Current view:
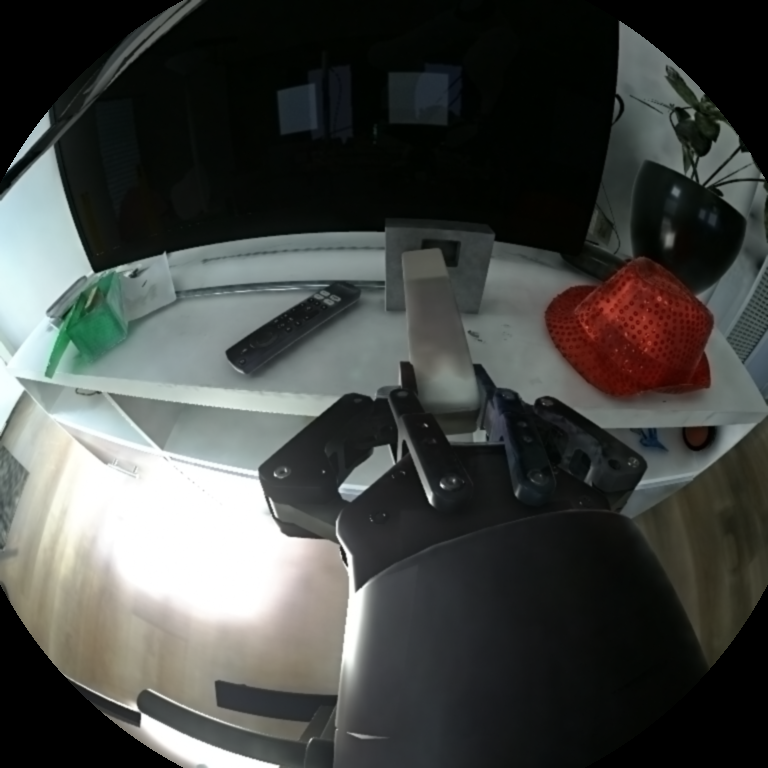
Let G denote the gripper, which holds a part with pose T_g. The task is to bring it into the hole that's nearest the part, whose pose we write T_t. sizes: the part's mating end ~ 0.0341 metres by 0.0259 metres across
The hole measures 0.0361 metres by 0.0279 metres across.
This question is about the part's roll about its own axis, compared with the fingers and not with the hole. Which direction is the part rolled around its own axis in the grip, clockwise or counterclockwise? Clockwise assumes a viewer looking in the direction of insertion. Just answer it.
Counterclockwise
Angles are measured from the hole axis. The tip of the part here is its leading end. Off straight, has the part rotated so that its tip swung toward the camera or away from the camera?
Toward the camera
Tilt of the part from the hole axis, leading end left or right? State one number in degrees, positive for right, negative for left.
+0.8
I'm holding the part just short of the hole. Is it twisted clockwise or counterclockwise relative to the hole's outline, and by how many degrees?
Counterclockwise, 10.3 degrees.
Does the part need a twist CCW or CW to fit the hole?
It needs a 10.3° twist CW.
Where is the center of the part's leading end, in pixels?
(422, 261)
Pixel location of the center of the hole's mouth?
(440, 253)
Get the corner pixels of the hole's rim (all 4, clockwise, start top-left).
(421, 238), (461, 241), (457, 267), (420, 265)
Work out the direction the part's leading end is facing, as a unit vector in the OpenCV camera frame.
[0.02, -0.80, 0.60]
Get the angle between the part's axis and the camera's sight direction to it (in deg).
30.1 deg
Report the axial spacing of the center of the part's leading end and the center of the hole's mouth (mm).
16.4 mm
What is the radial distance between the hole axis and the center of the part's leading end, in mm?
17.9 mm
